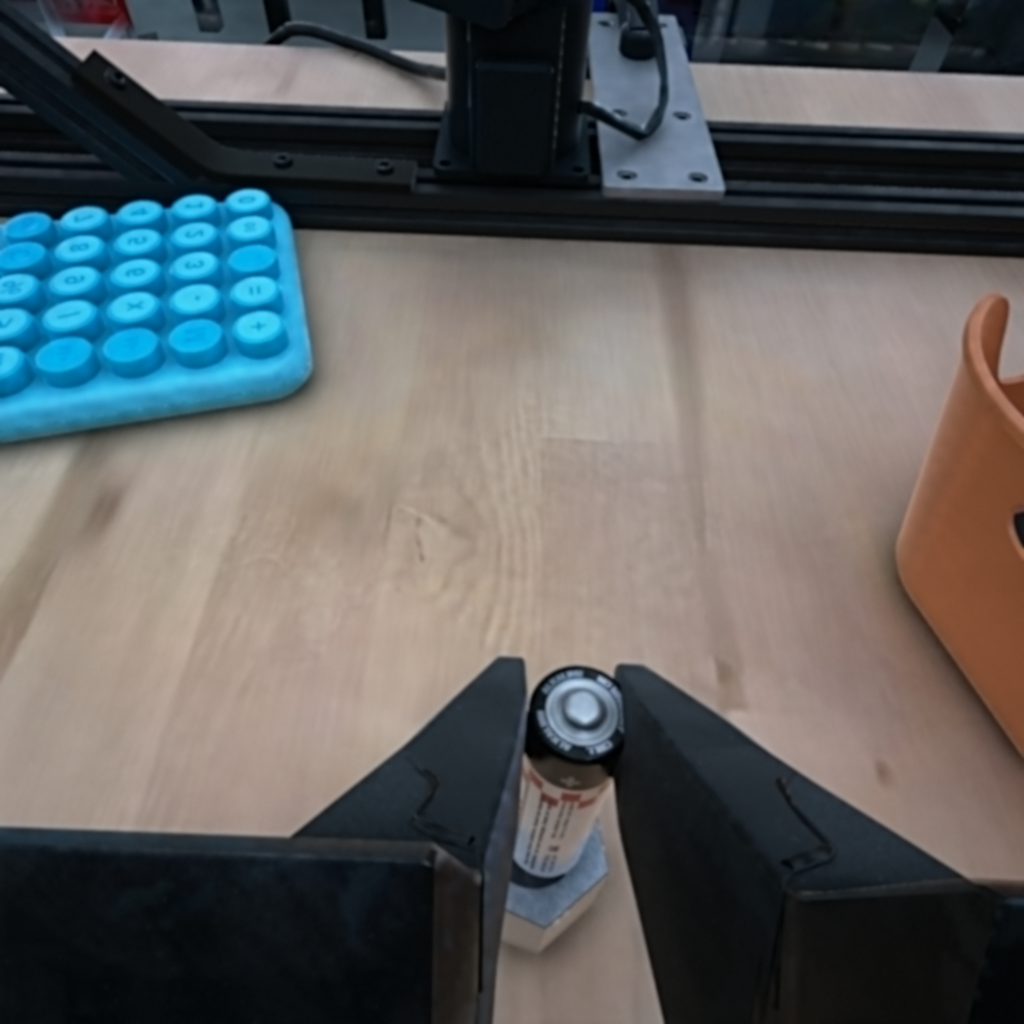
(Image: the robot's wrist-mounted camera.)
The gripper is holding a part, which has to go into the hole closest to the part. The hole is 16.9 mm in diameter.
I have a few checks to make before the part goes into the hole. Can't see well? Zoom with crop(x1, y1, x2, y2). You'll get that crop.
crop(440, 680, 690, 930)
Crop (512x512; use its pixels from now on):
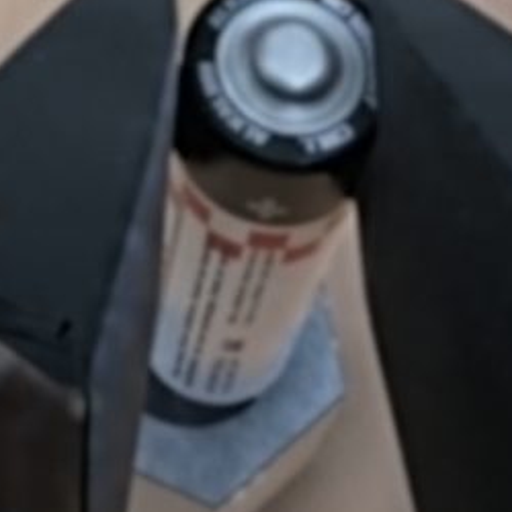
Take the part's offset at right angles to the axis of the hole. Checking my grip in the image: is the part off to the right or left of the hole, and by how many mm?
Right, 1.9 mm
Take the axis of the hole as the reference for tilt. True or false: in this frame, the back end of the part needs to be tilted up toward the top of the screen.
False
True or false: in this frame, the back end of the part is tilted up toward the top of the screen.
True
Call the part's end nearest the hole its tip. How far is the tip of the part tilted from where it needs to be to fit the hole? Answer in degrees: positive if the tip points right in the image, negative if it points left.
-2°
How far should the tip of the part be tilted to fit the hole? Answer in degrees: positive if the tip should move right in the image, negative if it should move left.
+2°
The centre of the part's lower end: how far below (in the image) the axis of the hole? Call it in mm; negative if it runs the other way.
0.7
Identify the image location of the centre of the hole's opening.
(190, 326)
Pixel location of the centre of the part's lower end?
(215, 319)
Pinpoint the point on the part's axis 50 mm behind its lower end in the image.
(293, 55)
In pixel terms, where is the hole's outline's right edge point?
(283, 326)
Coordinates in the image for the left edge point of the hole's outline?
(98, 325)
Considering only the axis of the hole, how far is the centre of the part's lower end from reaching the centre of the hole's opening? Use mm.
Unclear when looking along the axis: roughly 0 to 15 mm. A side view would settle it.
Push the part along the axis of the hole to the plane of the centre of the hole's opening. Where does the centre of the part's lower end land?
(212, 334)
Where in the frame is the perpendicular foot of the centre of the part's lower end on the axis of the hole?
(193, 311)
